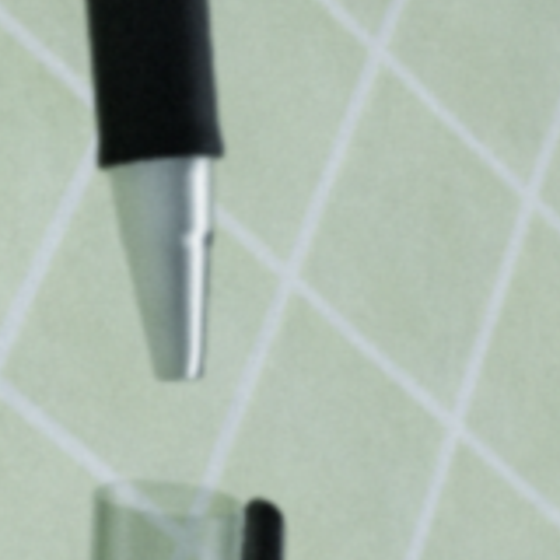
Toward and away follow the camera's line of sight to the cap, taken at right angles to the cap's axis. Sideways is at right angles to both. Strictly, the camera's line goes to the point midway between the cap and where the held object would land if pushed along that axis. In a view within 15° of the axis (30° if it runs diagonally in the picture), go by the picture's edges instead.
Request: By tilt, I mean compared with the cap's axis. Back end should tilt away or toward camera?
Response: toward
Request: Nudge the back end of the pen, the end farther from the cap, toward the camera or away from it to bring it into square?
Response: Toward the camera
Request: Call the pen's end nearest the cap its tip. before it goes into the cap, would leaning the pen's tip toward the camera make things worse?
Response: yes
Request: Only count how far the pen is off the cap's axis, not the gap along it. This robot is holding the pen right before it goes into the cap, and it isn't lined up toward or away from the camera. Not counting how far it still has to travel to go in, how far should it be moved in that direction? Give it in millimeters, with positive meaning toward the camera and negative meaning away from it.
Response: +3 mm
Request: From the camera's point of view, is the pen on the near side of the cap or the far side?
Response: The far side.
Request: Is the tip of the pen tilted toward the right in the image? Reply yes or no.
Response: yes
